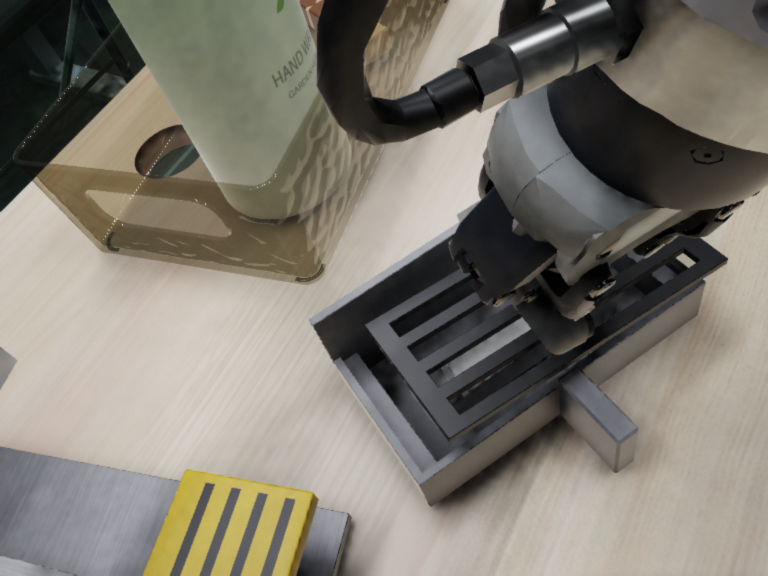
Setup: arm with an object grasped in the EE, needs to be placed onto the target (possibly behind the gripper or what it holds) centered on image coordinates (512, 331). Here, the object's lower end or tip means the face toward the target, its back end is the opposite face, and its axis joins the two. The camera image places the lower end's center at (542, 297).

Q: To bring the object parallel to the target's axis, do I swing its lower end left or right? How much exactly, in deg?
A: Right, 3 degrees
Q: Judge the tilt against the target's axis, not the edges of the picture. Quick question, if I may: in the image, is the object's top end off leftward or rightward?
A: It is off 3° rightward.
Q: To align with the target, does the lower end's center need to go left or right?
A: Left
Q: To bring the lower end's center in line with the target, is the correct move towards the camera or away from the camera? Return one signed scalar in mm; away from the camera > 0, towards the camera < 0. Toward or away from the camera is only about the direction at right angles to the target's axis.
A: -5.4
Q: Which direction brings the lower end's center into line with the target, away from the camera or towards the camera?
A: Towards
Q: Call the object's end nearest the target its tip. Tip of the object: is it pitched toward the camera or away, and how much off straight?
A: Toward, 3°
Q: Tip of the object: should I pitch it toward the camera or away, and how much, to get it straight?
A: Away, 3°
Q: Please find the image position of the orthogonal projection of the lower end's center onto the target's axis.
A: (509, 312)
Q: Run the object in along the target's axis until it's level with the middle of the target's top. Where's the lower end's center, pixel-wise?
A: (544, 317)
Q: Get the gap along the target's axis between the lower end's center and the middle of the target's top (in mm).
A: 14.9 mm
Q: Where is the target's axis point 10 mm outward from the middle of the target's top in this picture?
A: (510, 318)
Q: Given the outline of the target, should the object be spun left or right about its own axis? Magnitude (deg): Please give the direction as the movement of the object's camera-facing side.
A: Right, 1 degree
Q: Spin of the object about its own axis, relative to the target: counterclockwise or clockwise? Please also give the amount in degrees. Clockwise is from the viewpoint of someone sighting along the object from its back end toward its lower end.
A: Clockwise, 1 degree
